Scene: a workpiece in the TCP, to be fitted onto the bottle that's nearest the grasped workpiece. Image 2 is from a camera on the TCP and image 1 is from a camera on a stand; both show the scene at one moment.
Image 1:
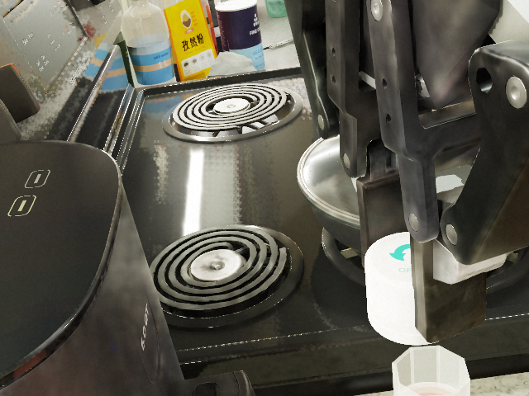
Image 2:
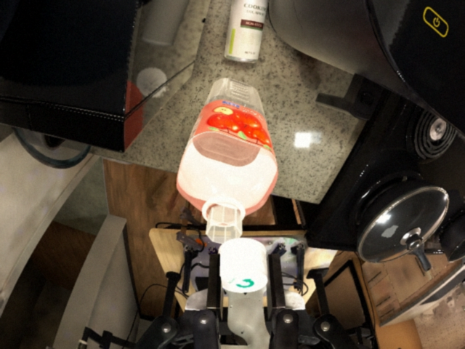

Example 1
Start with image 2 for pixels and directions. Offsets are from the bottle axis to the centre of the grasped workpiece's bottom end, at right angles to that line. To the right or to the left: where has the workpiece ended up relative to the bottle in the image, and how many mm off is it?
To the right, 12 mm
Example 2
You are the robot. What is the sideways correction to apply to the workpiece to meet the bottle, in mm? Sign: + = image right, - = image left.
-12 mm
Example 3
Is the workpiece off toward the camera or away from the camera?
away from the camera
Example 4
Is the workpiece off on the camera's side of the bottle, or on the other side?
the other side
